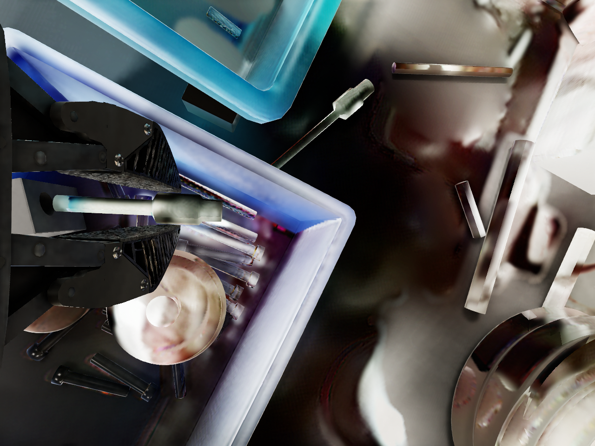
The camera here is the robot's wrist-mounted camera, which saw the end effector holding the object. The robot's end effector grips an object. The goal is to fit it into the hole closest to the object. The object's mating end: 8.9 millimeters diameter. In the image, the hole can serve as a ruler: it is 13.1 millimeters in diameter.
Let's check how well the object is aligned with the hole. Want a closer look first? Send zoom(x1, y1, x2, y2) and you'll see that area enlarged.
zoom(0, 150, 120, 270)
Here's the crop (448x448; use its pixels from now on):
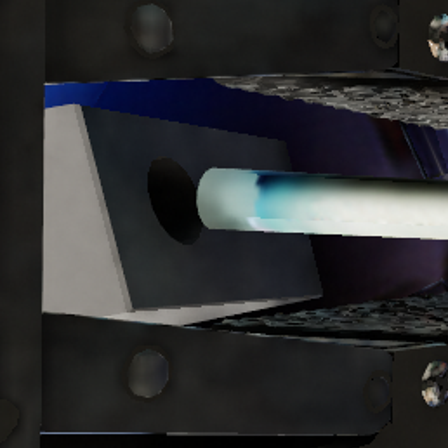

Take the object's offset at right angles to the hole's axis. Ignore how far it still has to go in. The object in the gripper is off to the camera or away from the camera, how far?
To the camera, 2.3 mm.

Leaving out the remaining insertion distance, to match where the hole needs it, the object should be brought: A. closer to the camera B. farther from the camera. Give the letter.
B

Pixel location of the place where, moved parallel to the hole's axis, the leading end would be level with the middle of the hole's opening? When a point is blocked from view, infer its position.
[169, 207]

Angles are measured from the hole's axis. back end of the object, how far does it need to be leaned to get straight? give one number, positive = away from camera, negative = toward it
+2°

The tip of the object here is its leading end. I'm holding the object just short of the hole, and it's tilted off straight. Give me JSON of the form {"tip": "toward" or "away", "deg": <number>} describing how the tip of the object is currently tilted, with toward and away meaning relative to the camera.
{"tip": "away", "deg": 2}

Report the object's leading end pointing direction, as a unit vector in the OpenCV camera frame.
[-0.99, -0.04, -0.16]

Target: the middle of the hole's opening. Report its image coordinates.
[175, 200]

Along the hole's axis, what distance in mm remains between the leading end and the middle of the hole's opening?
6.0 mm

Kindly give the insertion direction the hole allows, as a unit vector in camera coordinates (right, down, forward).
[-0.96, 0.22, -0.15]

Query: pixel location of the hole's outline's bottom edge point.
[190, 244]

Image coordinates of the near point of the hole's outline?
[150, 205]

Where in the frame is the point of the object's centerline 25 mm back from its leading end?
[397, 207]

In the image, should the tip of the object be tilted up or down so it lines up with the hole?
down

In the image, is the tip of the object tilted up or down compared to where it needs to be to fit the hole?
up

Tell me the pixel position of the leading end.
[213, 198]

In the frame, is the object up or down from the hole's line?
It's down from the line in the frame.

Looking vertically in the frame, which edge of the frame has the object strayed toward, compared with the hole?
The bottom edge

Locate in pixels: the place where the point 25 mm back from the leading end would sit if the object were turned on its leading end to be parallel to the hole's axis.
[393, 163]
